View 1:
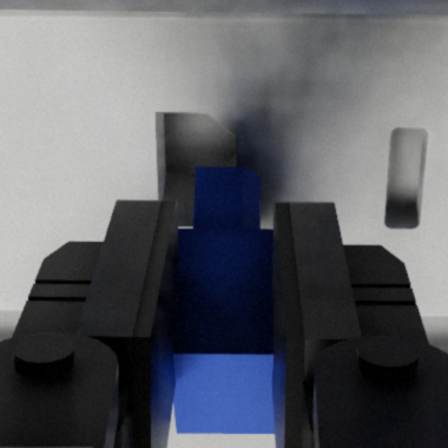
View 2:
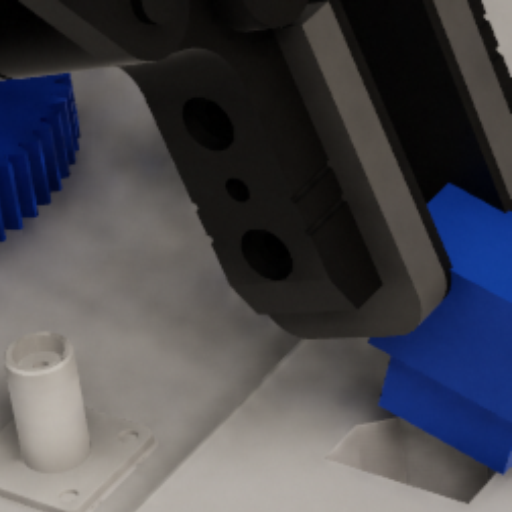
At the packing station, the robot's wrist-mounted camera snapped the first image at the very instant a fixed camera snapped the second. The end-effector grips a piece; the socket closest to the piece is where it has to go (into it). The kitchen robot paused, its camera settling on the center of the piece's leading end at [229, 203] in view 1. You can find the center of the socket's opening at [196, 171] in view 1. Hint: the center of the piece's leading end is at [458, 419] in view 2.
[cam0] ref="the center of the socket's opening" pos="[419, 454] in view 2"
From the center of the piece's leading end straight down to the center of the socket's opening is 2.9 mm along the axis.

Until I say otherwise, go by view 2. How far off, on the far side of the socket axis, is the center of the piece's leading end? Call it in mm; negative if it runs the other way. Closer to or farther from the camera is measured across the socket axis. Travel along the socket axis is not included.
2.0

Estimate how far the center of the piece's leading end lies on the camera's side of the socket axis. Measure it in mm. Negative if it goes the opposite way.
-2.0

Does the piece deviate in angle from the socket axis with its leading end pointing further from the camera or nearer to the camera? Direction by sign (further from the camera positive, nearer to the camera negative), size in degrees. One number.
10

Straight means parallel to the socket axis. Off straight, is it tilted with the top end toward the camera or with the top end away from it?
Top toward

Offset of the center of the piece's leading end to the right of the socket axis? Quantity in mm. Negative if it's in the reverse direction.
4.7

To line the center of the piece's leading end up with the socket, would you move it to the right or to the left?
left

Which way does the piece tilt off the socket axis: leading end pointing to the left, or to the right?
left

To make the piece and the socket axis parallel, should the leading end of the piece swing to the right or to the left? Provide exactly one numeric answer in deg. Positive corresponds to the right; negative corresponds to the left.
14
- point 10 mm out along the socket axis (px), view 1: [192, 222]
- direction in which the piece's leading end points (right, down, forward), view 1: [0.01, -0.75, 0.66]
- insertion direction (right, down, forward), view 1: [0.01, -0.52, 0.85]
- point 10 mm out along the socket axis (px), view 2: [412, 384]
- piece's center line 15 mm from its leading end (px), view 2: [484, 327]
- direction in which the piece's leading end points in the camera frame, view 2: [-0.06, 0.66, 0.75]
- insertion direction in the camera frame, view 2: [0.18, 0.77, 0.61]
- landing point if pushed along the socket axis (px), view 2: [460, 439]
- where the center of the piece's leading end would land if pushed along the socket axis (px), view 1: [229, 188]
